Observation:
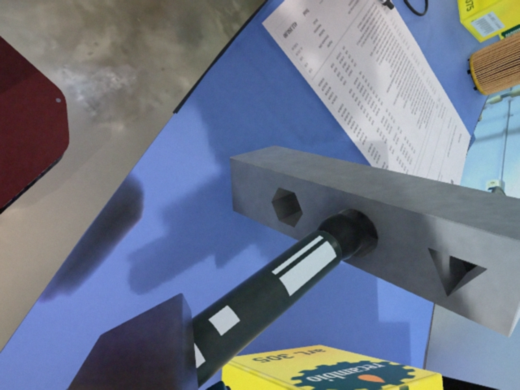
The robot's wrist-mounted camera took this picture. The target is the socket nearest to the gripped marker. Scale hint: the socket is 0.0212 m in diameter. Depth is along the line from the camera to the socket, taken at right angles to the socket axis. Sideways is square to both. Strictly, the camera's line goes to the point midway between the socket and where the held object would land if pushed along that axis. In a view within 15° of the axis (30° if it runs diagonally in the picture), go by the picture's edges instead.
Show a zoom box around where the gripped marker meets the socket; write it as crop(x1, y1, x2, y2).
crop(230, 140, 440, 350)
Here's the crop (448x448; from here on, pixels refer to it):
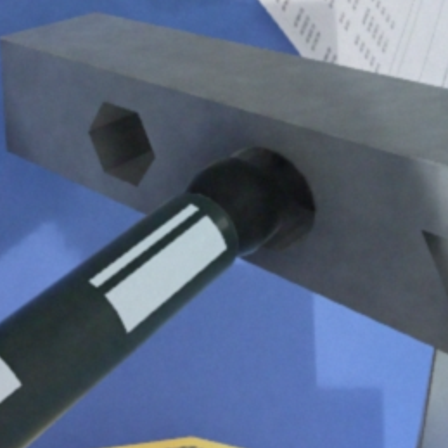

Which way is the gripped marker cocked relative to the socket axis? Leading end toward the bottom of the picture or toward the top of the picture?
up

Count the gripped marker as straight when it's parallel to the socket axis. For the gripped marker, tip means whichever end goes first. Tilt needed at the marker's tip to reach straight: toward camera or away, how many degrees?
Away, 5°

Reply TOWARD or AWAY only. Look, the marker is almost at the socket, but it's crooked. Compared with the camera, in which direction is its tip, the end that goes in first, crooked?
TOWARD
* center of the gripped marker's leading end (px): (247, 194)
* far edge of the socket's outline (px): (229, 219)
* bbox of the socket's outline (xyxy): [218, 147, 315, 250]
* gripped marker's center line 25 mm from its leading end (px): (165, 260)
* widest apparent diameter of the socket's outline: 113 px
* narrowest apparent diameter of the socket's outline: 84 px
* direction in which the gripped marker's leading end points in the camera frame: [0.71, -0.39, 0.58]
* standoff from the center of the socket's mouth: 4 mm
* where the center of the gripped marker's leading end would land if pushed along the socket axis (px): (258, 187)
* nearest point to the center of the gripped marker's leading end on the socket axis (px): (253, 205)
